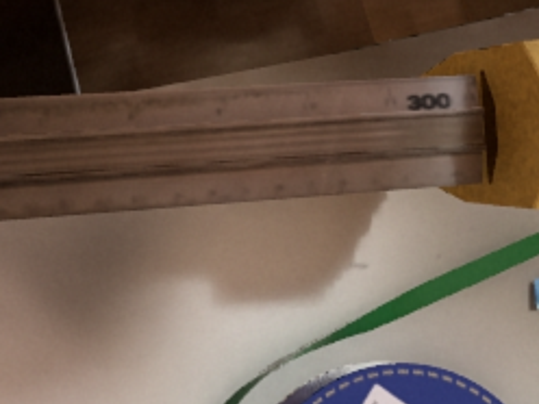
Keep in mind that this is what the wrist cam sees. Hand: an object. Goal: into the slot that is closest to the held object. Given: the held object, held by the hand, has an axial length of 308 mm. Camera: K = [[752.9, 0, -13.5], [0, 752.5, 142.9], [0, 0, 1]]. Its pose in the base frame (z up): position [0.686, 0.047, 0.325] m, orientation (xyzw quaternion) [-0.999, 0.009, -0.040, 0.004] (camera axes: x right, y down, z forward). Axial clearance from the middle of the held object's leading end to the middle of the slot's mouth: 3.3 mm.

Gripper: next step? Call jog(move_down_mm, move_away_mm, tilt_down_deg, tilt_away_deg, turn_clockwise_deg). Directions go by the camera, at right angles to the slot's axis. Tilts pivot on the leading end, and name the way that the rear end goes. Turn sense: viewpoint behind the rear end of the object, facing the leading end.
jog(-0.4, 0.4, 1, 5, 0)
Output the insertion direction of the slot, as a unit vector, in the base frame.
[1.00, 0.05, 0.00]
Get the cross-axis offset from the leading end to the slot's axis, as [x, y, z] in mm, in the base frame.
[0.0, 0.4, -0.4]
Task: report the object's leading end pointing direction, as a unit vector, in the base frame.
[1.00, 0.04, -0.09]
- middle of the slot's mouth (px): [490, 126]
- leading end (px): [480, 129]
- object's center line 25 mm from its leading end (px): [404, 133]
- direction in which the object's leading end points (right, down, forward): [0.98, -0.06, 0.17]
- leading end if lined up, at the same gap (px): [479, 127]
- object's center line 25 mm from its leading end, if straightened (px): [398, 135]
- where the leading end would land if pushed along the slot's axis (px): [491, 128]
